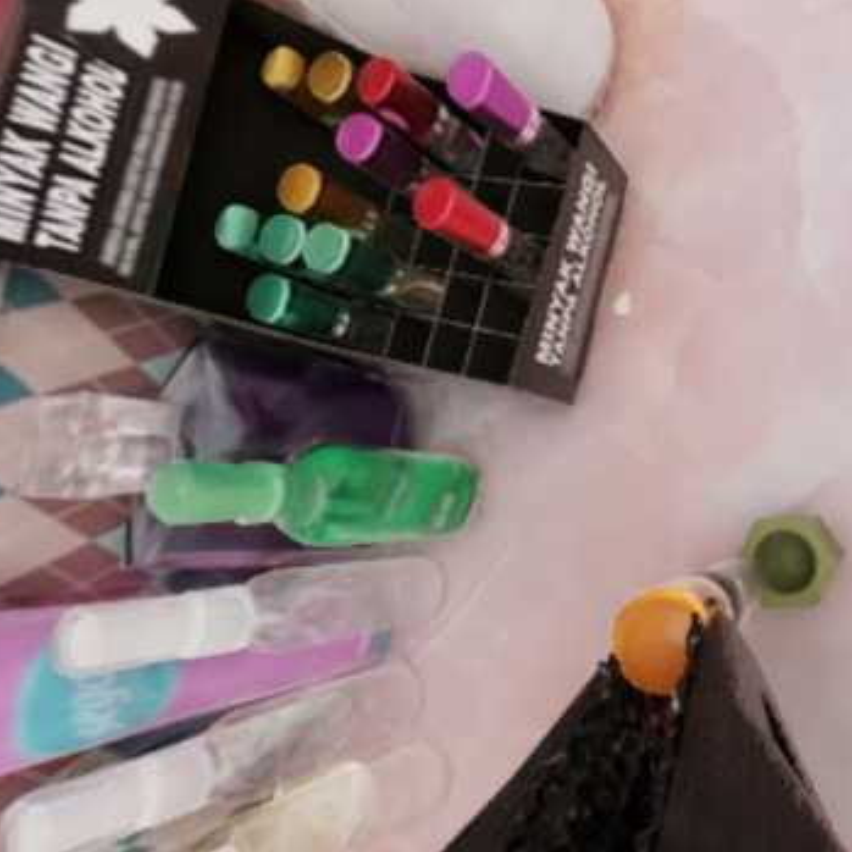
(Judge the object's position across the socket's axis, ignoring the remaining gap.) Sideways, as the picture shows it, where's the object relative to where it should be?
Too far left
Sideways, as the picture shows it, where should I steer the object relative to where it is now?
Further right
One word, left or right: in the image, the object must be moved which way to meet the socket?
right
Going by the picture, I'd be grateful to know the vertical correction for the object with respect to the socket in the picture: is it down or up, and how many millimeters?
Up, 6.1 mm
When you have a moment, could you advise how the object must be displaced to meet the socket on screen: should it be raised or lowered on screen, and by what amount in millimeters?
Raised, 6.1 mm
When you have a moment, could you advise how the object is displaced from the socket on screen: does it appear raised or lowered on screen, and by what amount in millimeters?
Lowered, 6.1 mm
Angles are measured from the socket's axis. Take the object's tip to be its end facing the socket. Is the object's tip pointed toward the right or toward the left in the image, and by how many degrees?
Toward the left, 7°
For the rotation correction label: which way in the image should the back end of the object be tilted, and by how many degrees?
Left, 7°
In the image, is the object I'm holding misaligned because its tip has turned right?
No
